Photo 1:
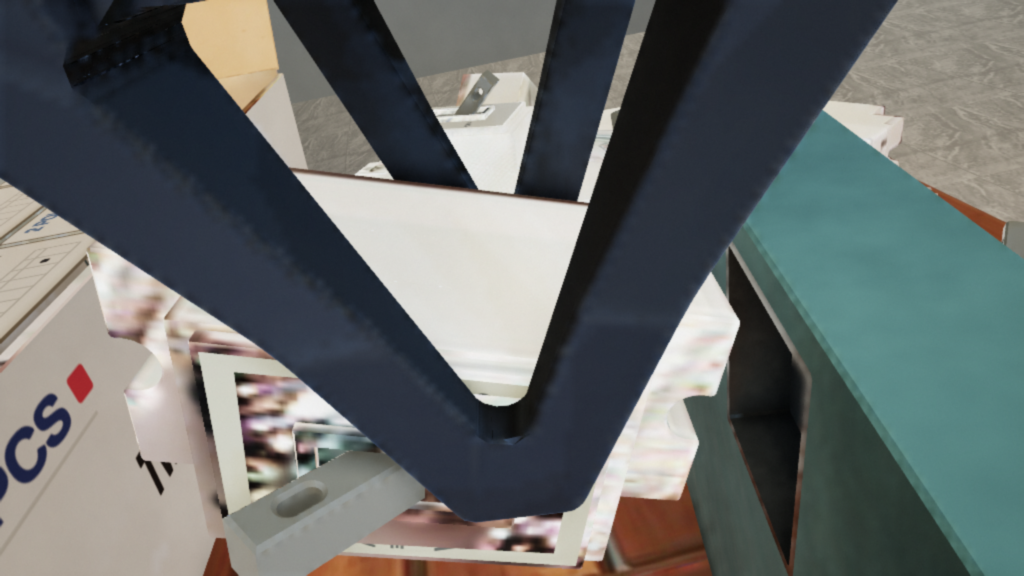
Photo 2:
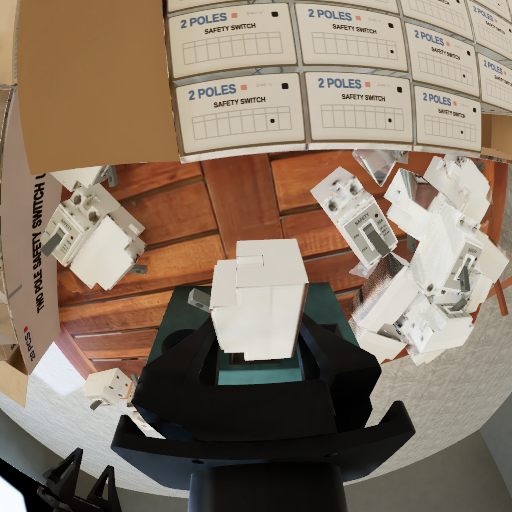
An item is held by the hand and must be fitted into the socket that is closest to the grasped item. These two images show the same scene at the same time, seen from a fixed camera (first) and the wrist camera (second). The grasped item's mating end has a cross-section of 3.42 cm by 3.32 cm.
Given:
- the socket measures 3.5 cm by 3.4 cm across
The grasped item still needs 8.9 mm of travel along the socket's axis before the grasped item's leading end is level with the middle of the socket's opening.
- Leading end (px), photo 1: (683, 353)
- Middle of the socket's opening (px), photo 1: (758, 400)
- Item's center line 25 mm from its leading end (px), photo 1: (528, 340)
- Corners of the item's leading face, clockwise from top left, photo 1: (685, 213), (747, 321), (681, 509), (642, 374)
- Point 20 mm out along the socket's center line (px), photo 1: (623, 415)
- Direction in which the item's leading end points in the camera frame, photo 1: [0.99, 0.09, 0.07]
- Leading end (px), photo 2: (267, 339)
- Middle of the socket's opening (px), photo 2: (254, 344)
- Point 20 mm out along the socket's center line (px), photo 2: (253, 325)
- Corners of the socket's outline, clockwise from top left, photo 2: (232, 329), (274, 328), (279, 361), (231, 362)
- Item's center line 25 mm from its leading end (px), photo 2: (267, 320)
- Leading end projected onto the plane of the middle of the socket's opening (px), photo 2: (267, 347)
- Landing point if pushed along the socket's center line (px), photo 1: (740, 347)

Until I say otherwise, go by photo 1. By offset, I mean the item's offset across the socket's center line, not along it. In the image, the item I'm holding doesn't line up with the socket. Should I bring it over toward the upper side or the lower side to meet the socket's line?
lower

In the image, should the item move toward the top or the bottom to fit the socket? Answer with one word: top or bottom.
bottom

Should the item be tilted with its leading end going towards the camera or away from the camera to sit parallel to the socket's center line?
Towards

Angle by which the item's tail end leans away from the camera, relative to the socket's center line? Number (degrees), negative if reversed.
-11.4

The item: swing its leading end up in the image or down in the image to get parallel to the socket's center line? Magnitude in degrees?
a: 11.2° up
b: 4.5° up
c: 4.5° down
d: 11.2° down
a

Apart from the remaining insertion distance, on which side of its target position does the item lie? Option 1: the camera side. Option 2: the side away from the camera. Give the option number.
2
